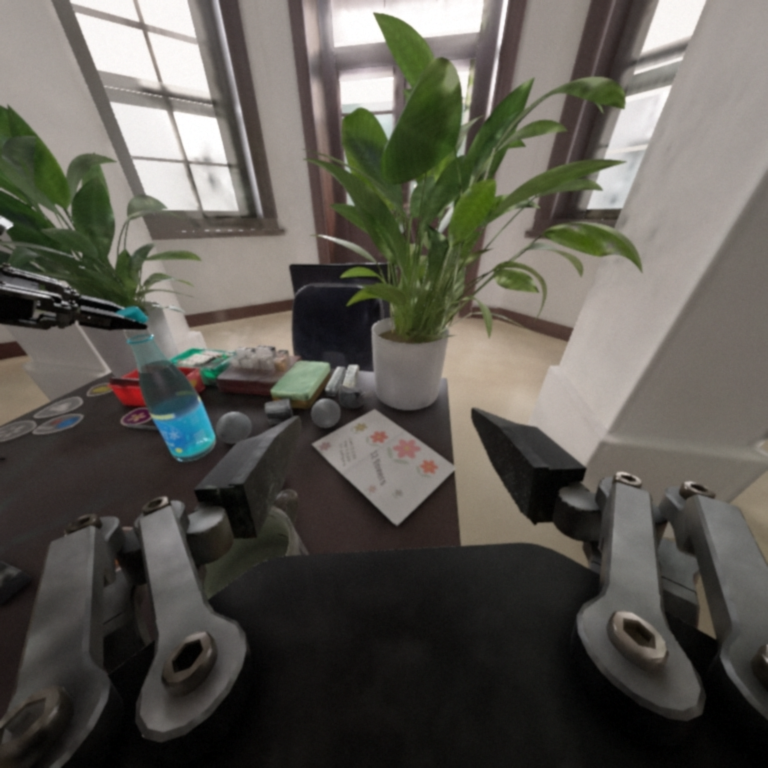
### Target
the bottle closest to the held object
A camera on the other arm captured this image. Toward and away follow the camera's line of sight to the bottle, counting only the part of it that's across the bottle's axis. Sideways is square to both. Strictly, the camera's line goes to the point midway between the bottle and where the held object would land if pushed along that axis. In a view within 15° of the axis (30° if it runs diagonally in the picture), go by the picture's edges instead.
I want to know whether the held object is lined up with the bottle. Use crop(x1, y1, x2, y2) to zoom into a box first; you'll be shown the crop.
crop(80, 270, 180, 370)
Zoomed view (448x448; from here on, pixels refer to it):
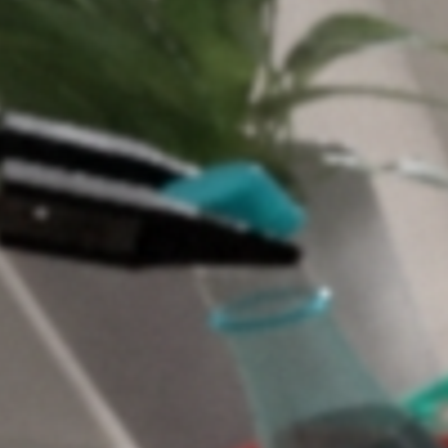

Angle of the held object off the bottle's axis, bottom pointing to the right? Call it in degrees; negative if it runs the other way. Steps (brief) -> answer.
Bottom at (247, 238)
10 mm back along its center line: (220, 209)
If it were straight, that would be at (230, 206)
The difference has a component of 10.2 px to the left
At about 4.4 px/mm, that's 10.2 / 4.4 = 2.3 mm
Its rear end leans asin(2.3 / 10) = 13° that way, so its bottom points to the right
=> 13

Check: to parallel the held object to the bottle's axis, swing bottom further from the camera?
no
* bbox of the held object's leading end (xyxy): [185, 210, 306, 269]
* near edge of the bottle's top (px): (250, 270)
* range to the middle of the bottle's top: 49.8 cm
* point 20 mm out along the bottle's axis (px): (210, 194)
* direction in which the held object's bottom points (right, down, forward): [0.11, 0.70, 0.70]
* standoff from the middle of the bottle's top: 6.1 mm
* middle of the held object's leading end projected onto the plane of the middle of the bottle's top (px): (257, 258)
